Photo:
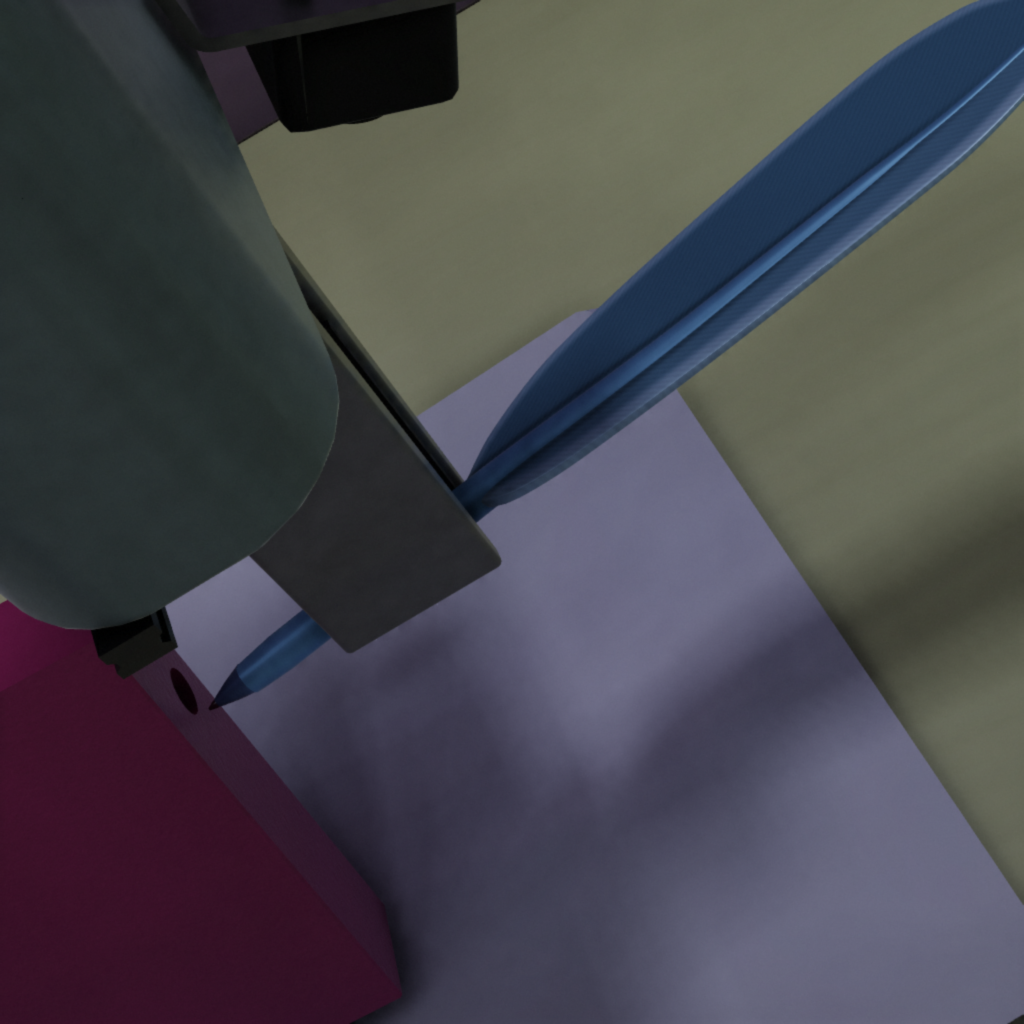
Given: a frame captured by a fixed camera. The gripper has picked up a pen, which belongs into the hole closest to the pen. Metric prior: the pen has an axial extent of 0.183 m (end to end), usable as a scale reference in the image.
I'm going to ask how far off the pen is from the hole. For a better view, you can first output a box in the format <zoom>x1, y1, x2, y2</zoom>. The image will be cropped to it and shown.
<zoom>110, 580, 360, 830</zoom>
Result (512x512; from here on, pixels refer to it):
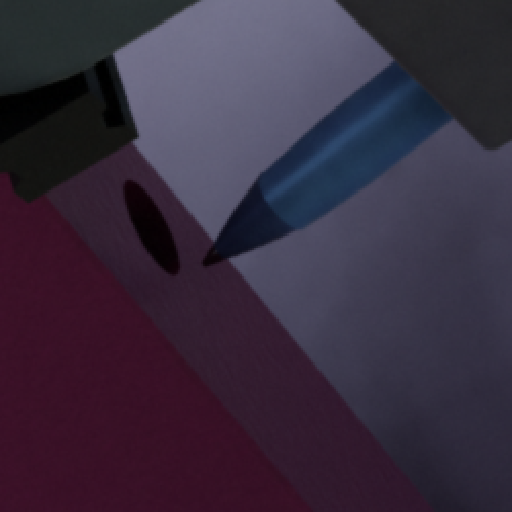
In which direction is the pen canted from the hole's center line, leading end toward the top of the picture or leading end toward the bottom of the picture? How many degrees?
Down, 10 deg
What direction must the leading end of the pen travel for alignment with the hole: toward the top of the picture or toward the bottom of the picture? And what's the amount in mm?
Up, 4.8 mm
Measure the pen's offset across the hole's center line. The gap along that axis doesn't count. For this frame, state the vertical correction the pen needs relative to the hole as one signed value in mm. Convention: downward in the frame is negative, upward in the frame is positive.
+4.8 mm
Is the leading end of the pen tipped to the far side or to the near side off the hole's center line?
Far side
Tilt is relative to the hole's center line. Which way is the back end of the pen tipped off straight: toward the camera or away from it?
The back end is tipped toward the camera.
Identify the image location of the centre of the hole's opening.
(151, 227)
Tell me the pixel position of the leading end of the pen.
(203, 264)
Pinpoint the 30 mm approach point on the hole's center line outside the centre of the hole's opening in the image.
(462, 61)
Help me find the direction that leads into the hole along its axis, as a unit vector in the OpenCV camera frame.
[-0.88, 0.47, 0.11]
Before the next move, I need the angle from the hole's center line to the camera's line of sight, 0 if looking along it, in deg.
73 deg
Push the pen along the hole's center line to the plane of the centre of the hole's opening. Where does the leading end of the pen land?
(177, 278)
